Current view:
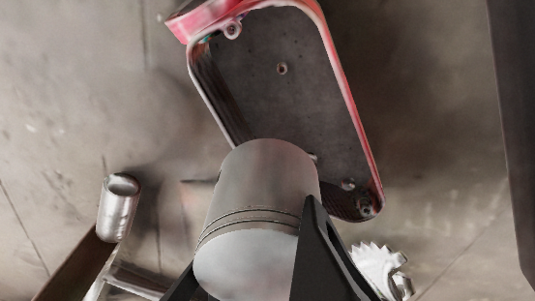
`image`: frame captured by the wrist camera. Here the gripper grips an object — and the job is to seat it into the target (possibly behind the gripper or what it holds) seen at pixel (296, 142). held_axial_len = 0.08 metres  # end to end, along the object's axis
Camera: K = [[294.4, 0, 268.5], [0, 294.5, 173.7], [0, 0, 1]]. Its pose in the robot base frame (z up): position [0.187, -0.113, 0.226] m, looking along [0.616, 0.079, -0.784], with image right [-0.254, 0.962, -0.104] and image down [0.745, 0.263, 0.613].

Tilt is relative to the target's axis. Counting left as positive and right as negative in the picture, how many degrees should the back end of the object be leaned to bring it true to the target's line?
3°

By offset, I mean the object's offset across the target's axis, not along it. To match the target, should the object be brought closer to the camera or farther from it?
Closer

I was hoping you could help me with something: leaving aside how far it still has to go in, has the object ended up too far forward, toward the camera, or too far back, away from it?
back

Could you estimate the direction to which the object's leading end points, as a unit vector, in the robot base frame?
[0.02, -0.06, -1.00]

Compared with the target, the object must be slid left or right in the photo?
Right

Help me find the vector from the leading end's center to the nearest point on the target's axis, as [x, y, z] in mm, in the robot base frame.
[-19.9, 12.9, 0.0]

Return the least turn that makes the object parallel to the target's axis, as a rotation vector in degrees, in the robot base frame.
[3, 1, 0]
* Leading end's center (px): (268, 180)
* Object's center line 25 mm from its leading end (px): (266, 206)
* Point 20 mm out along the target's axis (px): (295, 159)
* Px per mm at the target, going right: 1.4
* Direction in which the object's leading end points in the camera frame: [0.04, -0.61, 0.79]
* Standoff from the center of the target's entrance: 24.8 mm
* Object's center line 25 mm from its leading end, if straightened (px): (264, 206)
